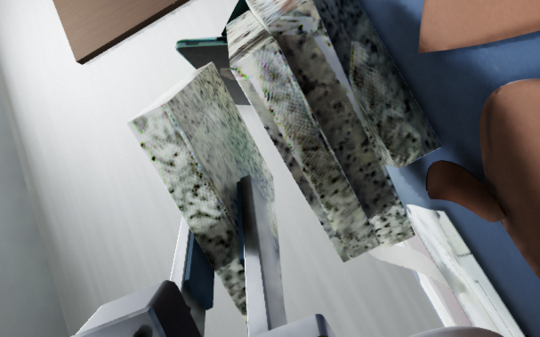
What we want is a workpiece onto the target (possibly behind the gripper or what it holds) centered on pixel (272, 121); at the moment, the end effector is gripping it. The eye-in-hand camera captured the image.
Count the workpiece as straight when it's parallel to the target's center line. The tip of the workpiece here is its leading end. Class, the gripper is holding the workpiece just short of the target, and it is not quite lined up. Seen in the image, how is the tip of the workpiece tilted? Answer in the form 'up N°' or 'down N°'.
down 3°
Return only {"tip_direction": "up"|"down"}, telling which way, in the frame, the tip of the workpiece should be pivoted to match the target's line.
{"tip_direction": "up"}
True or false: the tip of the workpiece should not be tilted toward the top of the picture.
False
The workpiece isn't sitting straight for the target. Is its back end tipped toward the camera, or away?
Away
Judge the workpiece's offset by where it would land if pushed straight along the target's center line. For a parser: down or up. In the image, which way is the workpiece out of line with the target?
down
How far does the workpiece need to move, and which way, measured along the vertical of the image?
9.8 mm toward the top
